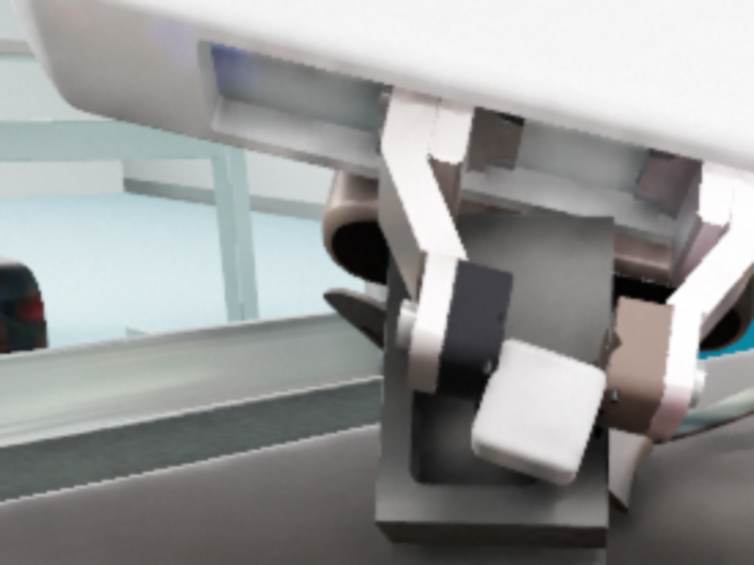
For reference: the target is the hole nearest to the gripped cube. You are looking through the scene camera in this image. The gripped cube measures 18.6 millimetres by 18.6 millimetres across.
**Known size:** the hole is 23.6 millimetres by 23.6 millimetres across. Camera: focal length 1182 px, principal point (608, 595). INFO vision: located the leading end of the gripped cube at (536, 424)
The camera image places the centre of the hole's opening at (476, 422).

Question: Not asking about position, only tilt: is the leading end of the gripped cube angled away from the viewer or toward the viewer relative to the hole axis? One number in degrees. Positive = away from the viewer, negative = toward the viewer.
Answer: 8
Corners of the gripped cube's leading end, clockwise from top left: (505, 360), (599, 393), (567, 489), (472, 456)
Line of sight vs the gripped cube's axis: 10°
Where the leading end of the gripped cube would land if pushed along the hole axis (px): (537, 430)

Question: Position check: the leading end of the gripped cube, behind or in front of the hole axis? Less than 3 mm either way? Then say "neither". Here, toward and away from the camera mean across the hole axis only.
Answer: In front

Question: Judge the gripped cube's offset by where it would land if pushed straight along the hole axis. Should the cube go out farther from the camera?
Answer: Yes

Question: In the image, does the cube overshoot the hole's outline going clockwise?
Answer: Yes.

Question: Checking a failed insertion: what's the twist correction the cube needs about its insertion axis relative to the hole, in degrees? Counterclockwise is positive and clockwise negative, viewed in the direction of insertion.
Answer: 17°
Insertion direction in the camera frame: [-0.01, 0.16, 0.99]

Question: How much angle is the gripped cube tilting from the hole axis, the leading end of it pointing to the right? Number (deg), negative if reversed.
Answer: -3
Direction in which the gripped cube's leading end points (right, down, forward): [-0.09, 0.04, 1.00]
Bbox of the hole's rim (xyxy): [408, 358, 543, 487]

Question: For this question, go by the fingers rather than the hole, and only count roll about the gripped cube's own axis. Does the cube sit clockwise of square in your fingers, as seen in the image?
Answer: Yes
